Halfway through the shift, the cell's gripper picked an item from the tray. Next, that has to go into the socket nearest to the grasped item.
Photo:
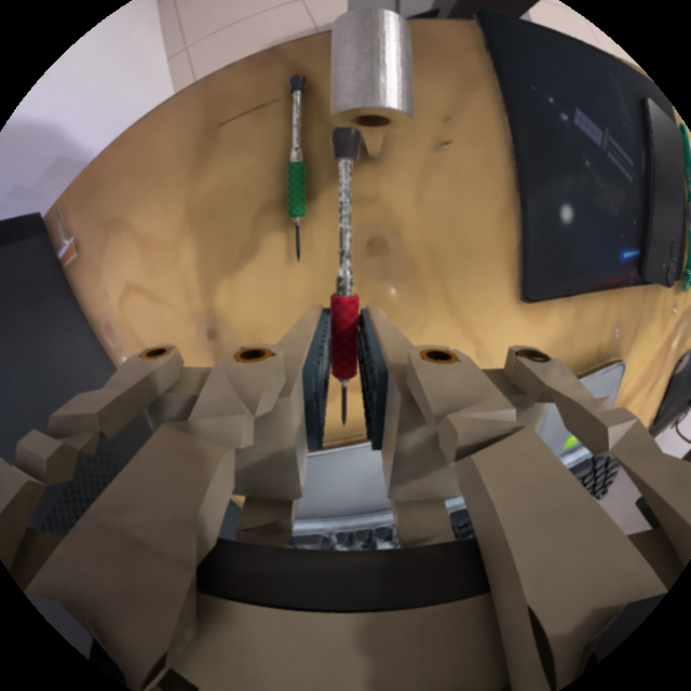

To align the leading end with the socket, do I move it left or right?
Right
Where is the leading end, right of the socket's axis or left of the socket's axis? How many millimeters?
Left, 8.2 mm
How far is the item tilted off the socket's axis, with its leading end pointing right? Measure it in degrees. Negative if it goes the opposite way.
0
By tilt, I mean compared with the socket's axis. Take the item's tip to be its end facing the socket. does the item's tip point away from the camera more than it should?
yes
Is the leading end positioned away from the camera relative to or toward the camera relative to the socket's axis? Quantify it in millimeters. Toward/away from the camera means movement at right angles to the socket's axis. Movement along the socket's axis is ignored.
Toward, 5.6 mm
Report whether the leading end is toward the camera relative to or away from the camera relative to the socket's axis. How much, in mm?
Toward, 5.6 mm
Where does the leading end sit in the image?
[346, 130]
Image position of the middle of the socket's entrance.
[372, 121]
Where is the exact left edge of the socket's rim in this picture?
[353, 120]
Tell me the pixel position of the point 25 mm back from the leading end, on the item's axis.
[345, 205]
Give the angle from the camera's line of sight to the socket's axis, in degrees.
71 degrees
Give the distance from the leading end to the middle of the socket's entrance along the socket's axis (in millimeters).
5.6 mm
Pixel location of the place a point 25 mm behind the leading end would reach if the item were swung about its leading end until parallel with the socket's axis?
[345, 205]
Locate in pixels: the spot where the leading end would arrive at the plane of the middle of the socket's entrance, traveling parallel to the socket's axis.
[346, 115]
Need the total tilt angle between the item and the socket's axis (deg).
2 degrees
